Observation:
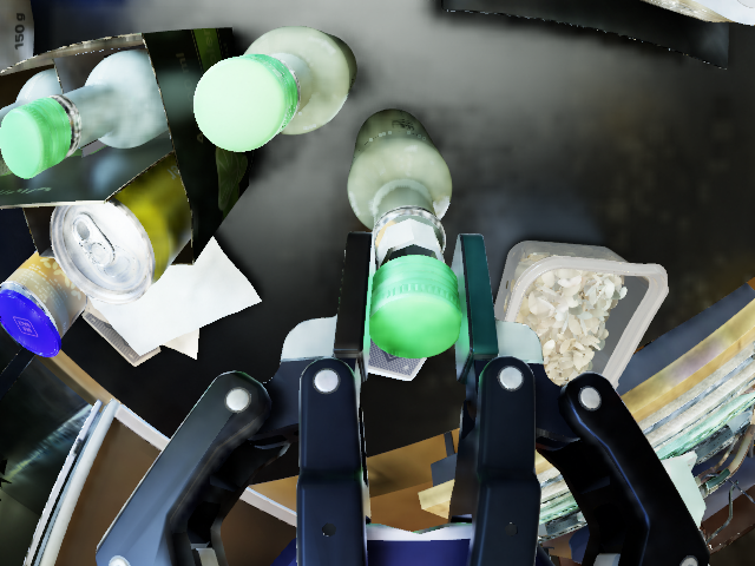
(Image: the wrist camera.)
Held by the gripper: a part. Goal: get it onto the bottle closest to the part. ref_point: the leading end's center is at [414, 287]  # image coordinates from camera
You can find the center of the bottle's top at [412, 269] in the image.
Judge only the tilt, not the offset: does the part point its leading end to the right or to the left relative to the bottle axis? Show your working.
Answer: Leading end at [414, 287]
10 mm back along its center line: [415, 311]
If it were straight, that would be at [417, 309]
The difference has a component of 2.5 px to the left
At about 3.7 px/mm, that's 2.5 / 3.7 = 0.7 mm
Its rear end leans asin(0.7 / 10) = 4° that way, so its leading end points to the right
Answer: right
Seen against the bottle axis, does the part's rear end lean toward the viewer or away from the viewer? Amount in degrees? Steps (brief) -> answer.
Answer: If it were straight, the part would be seen about 36° from end-on
It's seen about 41° from end-on
Its rear end leans 41 - 36 = 5° away from the viewer, so its leading end points toward the viewer
Answer: away, 5 degrees
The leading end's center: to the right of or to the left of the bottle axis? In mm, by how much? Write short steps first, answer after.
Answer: Leading end at [414, 287], bottle at [412, 269]
Gap along the axis ≈ 6.6 mm
Pushed straight on, it lands at [412, 274]
Its miss has a component of 1.1 px to the left
Scale that way ≈ 3.3 px/mm
Offset = 1.1 / 3.3 = 0.3 mm
Answer: left, 0.3 mm
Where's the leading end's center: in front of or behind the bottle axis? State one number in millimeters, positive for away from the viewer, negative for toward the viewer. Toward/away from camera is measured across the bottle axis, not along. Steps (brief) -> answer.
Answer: Leading end at [414, 287], bottle at [412, 269]
Gap along the axis ≈ 6.6 mm
Pushed straight on, it lands at [412, 274]
Its miss has a component of 5.0 px away from the viewer
Scale that way ≈ 2.75 px/mm
Offset = 5.0 / 2.75 = 1.8 mm
Answer: 1.8
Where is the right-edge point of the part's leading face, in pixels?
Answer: [457, 282]
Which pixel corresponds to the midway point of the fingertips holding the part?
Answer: [414, 256]
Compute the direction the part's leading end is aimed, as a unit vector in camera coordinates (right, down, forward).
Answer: [0.04, -0.65, 0.76]
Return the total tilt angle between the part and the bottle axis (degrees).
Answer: 6 degrees
